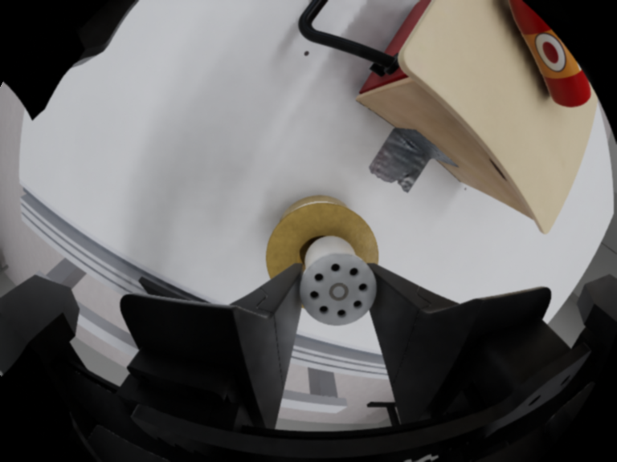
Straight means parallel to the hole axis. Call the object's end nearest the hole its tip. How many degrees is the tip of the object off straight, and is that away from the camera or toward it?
3°, away from the camera

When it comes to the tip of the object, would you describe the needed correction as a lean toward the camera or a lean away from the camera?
Toward

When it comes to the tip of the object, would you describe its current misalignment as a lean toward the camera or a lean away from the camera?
Away

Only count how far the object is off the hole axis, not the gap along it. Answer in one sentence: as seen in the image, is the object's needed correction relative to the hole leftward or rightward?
Its needed correction is leftward.
